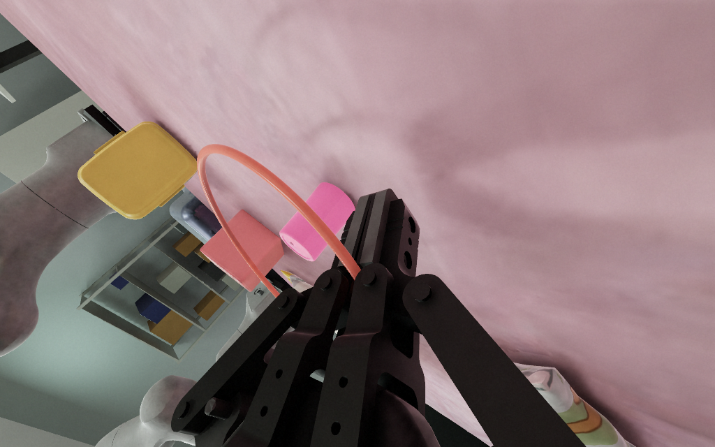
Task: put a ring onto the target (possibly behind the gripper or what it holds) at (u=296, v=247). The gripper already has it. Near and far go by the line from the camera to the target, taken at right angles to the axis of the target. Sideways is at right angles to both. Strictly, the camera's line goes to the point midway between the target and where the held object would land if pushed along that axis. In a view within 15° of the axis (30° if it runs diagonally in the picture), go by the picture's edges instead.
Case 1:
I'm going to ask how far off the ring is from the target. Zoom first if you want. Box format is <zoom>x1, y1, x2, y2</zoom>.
<zoom>130, 100, 470, 440</zoom>
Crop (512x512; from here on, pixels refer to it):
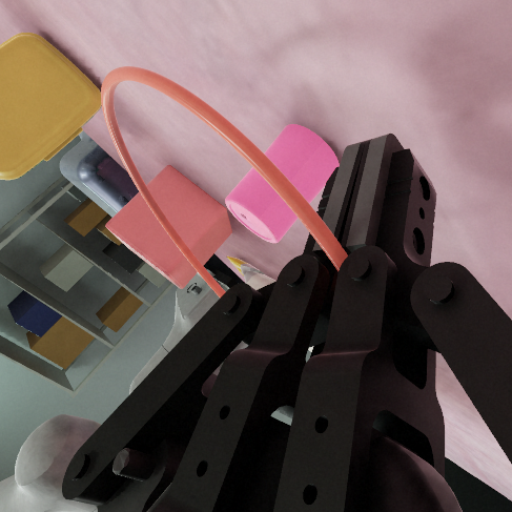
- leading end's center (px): (240, 252)
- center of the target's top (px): (250, 221)
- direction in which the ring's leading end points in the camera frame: [0.65, -0.57, 0.50]
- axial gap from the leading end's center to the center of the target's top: 14.4 mm
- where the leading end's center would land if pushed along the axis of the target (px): (265, 222)
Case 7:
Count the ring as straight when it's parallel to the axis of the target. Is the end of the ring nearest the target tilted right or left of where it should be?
right
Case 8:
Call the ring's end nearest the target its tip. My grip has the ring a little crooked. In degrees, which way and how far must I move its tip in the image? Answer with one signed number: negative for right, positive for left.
10°
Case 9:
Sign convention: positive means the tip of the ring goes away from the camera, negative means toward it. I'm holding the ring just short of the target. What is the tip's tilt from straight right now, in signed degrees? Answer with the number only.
5
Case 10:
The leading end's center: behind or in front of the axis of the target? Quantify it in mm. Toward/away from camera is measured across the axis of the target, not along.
14.7 mm in front
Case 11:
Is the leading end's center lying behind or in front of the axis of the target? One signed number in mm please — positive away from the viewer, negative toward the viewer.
-14.7
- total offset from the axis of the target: 15.3 mm
